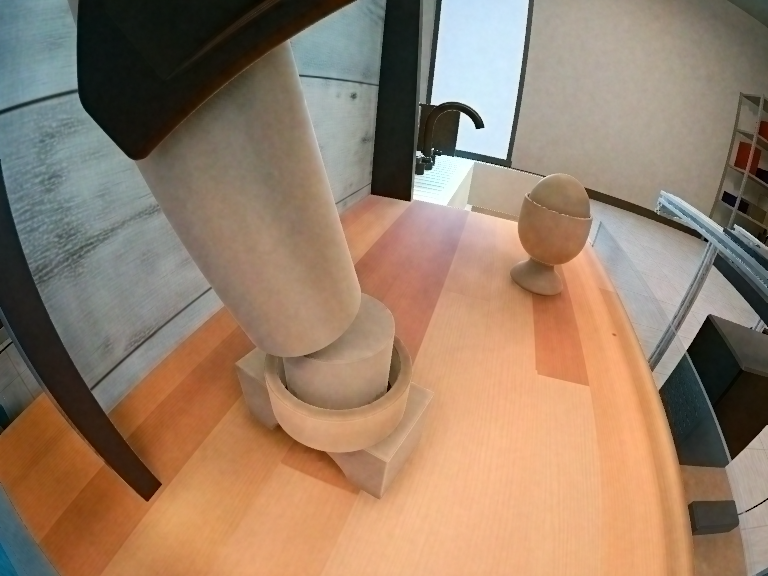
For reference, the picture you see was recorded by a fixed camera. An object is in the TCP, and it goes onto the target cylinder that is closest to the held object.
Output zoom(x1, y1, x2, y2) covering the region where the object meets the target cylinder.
zoom(100, 0, 570, 470)
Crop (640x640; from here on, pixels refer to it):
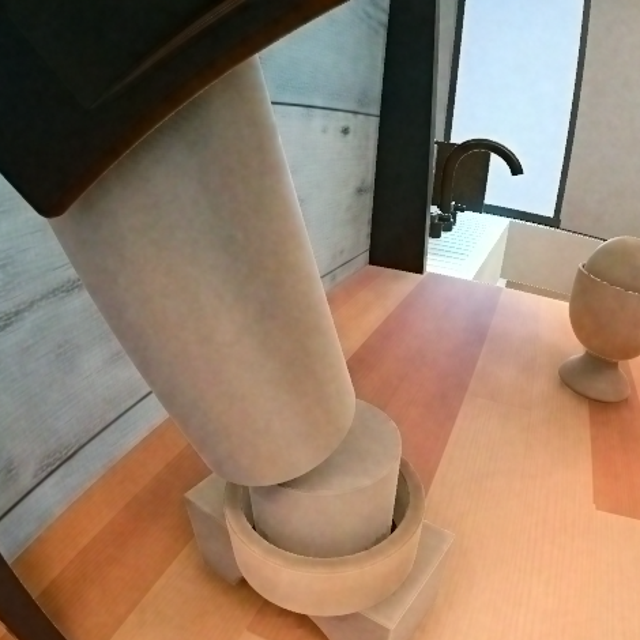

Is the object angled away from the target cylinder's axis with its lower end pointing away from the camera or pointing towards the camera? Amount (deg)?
away, 12°

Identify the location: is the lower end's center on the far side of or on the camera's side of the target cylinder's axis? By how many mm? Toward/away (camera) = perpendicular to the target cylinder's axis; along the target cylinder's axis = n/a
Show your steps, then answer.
Lower end at x=274, y=415, target cylinder at x=322, y=435
Gap along the axis ≈ 5.3 mm
Pushed straight on, it lands at x=276, y=439
Its miss has a component of 1.8 px towards the camera
Scale that way ≈ 3.49 px/mm
Offset = 1.8 / 3.49 = 0.5 mm
Final answer: camera's side, 0.5 mm

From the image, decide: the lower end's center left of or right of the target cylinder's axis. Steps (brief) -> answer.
Lower end at x=274, y=415, target cylinder at x=322, y=435
Gap along the axis ≈ 5.3 mm
Pushed straight on, it lands at x=276, y=439
Its miss has a component of 46.4 px left
Scale that way ≈ 5.57 px/mm
Offset = 46.4 / 5.57 = 8.3 mm
Final answer: left

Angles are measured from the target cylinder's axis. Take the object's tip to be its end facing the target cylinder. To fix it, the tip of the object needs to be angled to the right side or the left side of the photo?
It needs to be angled to the left side.

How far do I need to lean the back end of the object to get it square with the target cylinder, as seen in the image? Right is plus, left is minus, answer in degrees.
16°
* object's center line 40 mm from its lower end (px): x=175, y=201
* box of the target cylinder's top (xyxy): [242, 392, 401, 493]
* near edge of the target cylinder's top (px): x=328, y=493
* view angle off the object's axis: 45°
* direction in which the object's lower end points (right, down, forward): [0.15, 0.67, 0.73]
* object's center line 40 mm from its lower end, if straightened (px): x=268, y=171
